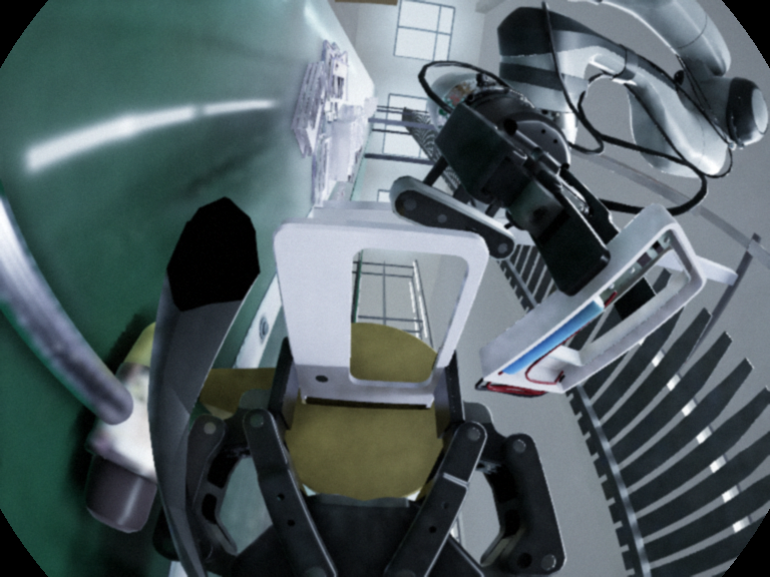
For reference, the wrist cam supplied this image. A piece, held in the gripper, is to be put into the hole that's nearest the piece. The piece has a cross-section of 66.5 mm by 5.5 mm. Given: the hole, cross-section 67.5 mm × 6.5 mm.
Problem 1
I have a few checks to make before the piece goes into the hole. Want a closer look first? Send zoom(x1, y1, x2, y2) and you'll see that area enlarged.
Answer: zoom(280, 170, 540, 430)
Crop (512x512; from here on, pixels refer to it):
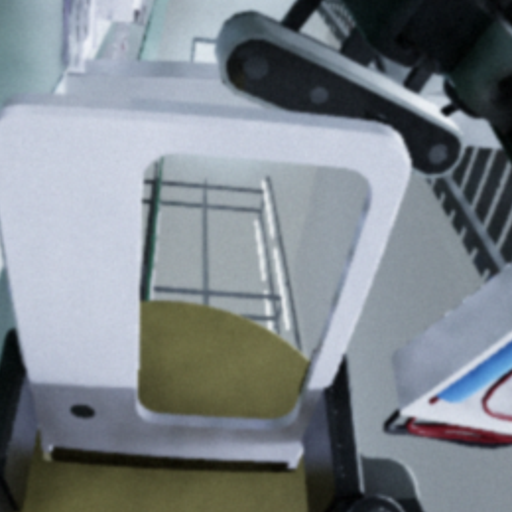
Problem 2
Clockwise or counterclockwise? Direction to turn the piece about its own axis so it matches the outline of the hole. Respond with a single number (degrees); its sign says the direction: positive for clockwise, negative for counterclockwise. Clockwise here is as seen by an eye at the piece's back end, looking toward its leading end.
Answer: -1
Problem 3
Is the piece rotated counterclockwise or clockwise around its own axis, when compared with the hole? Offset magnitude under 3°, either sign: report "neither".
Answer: neither
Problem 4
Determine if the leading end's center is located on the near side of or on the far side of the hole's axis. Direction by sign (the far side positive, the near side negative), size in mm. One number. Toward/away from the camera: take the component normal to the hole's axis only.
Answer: 0
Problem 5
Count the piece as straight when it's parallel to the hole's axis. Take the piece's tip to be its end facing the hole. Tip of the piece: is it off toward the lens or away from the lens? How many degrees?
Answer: Toward the lens, 6°
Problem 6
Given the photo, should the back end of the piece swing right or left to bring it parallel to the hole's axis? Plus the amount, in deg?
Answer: right, 1°
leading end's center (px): [170, 454]
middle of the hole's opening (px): [170, 458]
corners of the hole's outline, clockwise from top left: [45, 438], [293, 450], [295, 472], [42, 460]
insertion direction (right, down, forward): [-0.11, 0.69, 0.72]
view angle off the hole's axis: 22°
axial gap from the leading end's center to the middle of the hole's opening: 3 mm
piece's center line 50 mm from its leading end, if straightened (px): [184, 354]
